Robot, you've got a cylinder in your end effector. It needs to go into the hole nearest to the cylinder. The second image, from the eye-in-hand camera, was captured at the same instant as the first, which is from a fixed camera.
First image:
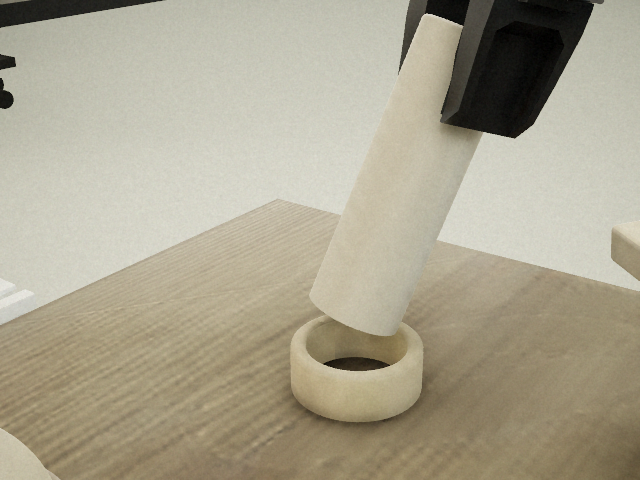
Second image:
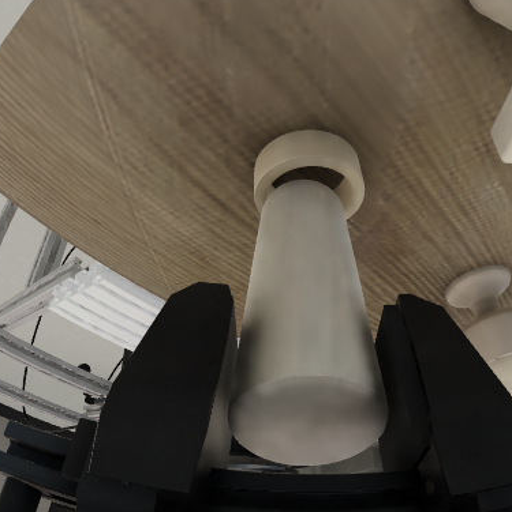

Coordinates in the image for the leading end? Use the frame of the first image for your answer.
x=352, y=312

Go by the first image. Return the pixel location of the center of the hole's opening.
x=356, y=341

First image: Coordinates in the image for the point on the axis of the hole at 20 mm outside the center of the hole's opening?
x=357, y=284

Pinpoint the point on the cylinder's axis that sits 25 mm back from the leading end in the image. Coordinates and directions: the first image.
x=384, y=240

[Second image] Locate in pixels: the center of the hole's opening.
x=310, y=199

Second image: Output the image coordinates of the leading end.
x=302, y=217

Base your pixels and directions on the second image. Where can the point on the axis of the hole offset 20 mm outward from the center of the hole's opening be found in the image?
x=314, y=241

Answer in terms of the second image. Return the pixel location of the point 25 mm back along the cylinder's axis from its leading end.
x=305, y=252

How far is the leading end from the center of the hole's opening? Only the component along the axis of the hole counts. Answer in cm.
0.86 cm

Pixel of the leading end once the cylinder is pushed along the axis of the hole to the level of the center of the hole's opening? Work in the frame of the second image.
x=301, y=199

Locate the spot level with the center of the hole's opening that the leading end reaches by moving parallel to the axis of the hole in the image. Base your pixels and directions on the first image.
x=352, y=336

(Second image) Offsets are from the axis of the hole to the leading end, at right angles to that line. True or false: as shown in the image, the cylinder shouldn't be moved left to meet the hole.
True

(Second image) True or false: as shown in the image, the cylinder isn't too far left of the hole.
False

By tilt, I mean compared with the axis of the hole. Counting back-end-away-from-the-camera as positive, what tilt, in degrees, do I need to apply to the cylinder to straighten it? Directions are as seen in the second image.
24 degrees

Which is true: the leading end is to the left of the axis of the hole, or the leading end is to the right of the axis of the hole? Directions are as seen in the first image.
left

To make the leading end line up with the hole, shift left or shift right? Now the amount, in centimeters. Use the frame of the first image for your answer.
right, 0.13 cm
